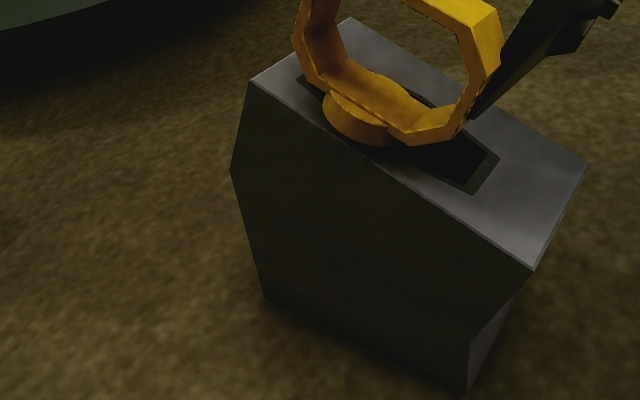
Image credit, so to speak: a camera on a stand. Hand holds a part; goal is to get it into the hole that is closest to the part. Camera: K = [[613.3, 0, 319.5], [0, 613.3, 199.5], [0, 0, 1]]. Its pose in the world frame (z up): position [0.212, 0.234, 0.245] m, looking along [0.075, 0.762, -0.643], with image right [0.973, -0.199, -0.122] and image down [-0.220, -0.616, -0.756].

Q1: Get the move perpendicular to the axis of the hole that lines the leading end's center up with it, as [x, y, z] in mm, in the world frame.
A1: [11.6, 4.3, -3.3]
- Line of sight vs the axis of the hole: 53.7°

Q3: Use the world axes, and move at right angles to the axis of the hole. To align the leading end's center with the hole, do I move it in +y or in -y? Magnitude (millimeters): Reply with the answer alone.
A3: 4.3 mm +y
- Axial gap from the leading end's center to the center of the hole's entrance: 3.2 mm
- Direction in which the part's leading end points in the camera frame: [-0.29, 0.69, 0.67]
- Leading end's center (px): (365, 117)

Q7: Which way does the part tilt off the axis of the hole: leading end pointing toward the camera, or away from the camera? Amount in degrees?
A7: 4.1° toward

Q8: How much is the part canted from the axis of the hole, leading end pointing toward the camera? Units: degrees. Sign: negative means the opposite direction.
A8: 4.1

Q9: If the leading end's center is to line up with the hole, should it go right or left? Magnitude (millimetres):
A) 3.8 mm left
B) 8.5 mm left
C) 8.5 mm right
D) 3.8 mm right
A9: C

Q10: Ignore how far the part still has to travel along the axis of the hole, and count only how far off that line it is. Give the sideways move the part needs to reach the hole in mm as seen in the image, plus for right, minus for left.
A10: +8.5 mm

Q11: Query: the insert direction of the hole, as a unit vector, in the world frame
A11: [-0.34, 0.20, -0.92]
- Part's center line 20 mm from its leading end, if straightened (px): (390, 56)
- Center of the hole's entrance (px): (398, 119)

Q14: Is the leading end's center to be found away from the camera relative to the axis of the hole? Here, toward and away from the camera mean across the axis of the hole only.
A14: No

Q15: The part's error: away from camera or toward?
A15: Toward the camera.
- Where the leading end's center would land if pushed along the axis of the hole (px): (361, 126)
